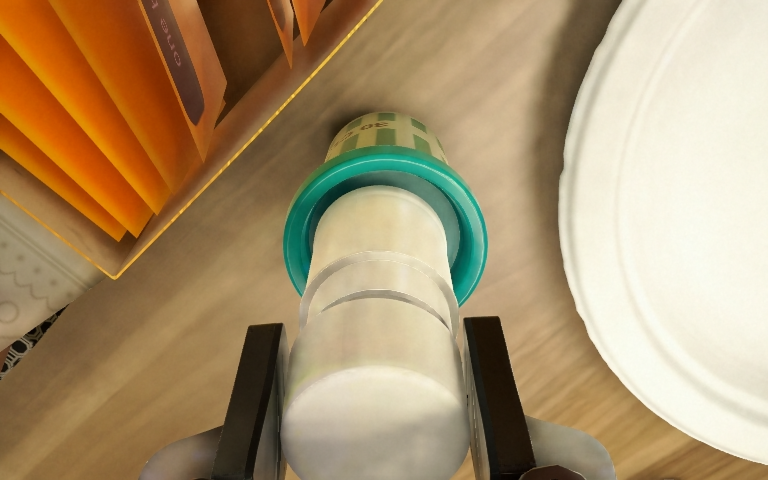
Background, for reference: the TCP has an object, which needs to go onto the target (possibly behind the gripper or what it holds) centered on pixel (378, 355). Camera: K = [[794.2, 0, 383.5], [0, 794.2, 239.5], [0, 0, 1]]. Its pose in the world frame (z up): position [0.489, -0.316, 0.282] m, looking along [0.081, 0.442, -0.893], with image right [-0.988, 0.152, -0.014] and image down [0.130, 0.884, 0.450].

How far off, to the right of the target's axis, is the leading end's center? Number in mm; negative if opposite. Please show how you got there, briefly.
Leading end at (375, 368), target at (378, 355)
Gap along the axis ≈ 3.9 mm
Pushed straight on, it lands at (375, 356)
Its miss has a component of 2.6 px left
Scale that way ≈ 5.17 px/mm
Offset = 2.6 / 5.17 = 0.5 mm
Final answer: -0.5
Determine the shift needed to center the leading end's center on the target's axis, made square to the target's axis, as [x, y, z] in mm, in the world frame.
[-0.5, 0.0, 0.0]
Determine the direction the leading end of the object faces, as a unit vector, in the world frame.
[0.01, -0.07, -1.00]
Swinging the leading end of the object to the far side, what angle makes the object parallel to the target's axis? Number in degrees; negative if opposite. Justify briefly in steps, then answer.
Leading end at (375, 368)
20 mm back along its center line: (375, 445)
If it were straight, that would be at (372, 439)
The difference has a component of 6.6 px to the far side
At about 4.66 px/mm, that's 6.6 / 4.66 = 1.4 mm
Its back end leans asin(1.4 / 20) = 4° that way, so its leading end points to the near side
Final answer: 4
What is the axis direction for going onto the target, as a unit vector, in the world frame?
[0.00, 0.00, -1.00]
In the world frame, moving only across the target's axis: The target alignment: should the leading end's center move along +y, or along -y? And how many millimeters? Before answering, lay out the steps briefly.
Move right ≈ 0.5 mm, along [-0.98, 0.19, 0.00]
Move to the far side ≈ 0.0 mm, along [0.19, 0.98, 0.00]
y: 0.5 × 0.19 + 0.0 × 0.98 = 0.1 mm
Final answer: 0.1 mm +y
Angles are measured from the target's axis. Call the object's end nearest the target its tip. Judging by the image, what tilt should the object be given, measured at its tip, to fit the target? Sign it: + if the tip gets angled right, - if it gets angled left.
2°
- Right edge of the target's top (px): (455, 358)
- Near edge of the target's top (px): (380, 289)
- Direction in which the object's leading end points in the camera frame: [-0.01, -0.51, 0.86]
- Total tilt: 4°
